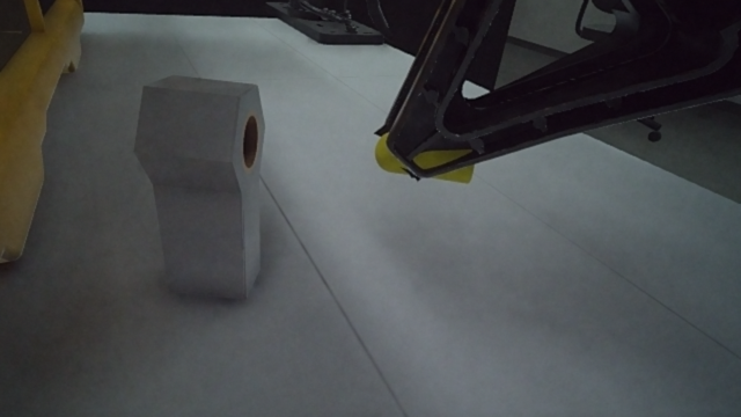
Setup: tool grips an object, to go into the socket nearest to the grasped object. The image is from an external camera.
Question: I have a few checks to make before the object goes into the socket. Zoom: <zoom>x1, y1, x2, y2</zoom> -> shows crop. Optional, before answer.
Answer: <zoom>190, 10, 480, 300</zoom>
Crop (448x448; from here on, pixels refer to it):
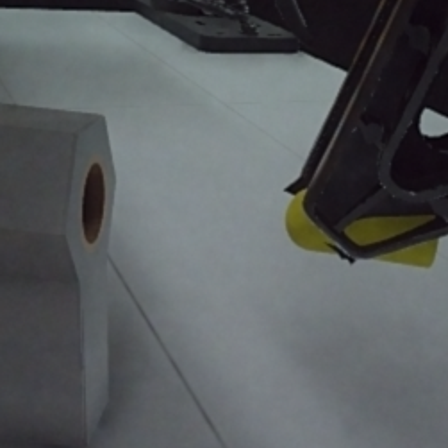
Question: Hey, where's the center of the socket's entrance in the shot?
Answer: [94, 203]
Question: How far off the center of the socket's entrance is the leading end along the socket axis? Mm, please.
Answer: 29.2 mm
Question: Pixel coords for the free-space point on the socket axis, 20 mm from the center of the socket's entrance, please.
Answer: [225, 218]
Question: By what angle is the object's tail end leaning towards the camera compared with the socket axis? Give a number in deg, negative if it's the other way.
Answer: 6
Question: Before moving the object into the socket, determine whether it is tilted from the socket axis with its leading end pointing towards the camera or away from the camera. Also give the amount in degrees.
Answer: Away, 6 degrees
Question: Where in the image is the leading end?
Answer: [285, 217]
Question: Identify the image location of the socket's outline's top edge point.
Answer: [96, 162]
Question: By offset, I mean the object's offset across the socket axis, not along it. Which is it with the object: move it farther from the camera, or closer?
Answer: Move it closer to the camera, 9.6 mm.
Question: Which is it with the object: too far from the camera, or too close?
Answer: Too far from the camera, 9.6 mm.
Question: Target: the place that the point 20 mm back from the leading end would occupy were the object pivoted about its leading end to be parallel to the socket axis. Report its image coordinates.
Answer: [403, 230]
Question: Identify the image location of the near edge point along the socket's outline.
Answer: [82, 202]
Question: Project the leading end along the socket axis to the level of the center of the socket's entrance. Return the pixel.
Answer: [110, 198]
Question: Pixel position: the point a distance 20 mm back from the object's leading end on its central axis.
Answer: [405, 227]
